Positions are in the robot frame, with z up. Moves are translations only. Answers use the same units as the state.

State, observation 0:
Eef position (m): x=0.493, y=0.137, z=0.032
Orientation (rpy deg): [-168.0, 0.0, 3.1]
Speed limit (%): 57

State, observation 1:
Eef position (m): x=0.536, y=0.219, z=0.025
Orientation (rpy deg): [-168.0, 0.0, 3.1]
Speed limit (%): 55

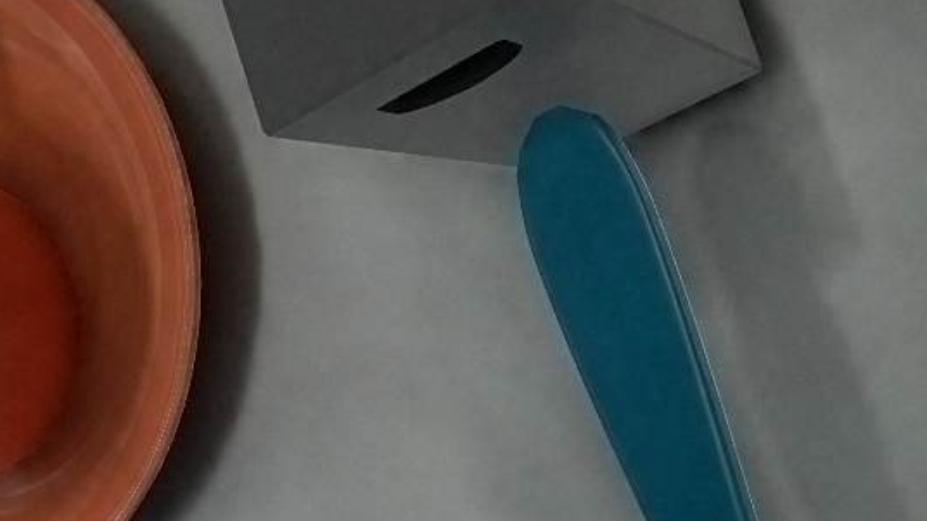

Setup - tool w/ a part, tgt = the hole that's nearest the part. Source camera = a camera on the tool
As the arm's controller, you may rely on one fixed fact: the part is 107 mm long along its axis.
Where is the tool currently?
x=0.536, y=0.219, z=0.025
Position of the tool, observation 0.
x=0.493, y=0.137, z=0.032
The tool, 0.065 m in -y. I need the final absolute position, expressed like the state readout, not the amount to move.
x=0.536, y=0.154, z=0.025
